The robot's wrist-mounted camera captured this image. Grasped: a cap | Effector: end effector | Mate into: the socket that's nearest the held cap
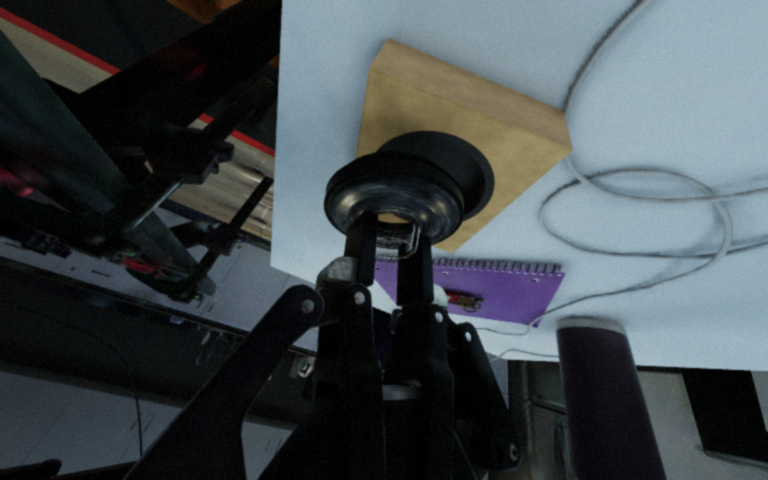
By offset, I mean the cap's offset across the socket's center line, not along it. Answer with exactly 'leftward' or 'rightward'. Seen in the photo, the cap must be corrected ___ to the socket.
rightward

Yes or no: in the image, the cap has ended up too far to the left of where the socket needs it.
Yes

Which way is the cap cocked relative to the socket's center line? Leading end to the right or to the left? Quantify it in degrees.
left, 10°

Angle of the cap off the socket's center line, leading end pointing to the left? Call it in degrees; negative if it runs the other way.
10

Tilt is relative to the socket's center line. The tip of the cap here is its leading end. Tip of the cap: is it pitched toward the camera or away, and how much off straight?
Toward, 4°

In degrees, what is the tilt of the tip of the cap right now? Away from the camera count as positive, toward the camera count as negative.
-4°

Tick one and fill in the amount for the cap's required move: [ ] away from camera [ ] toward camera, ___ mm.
Away from camera, 18.3 mm

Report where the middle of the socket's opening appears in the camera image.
[426, 188]

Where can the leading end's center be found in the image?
[394, 198]

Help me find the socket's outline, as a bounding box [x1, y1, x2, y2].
[374, 139, 485, 222]

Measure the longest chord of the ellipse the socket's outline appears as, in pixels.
111 px

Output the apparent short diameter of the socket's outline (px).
82 px

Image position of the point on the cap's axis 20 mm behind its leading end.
[391, 227]

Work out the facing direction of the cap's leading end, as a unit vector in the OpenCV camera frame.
[0.09, -0.88, 0.46]

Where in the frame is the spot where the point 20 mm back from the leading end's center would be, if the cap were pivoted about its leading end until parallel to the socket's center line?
[385, 224]

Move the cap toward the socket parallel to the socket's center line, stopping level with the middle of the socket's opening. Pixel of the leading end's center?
[405, 162]

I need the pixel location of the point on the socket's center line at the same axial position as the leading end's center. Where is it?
[418, 223]

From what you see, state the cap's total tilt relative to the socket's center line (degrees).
10°
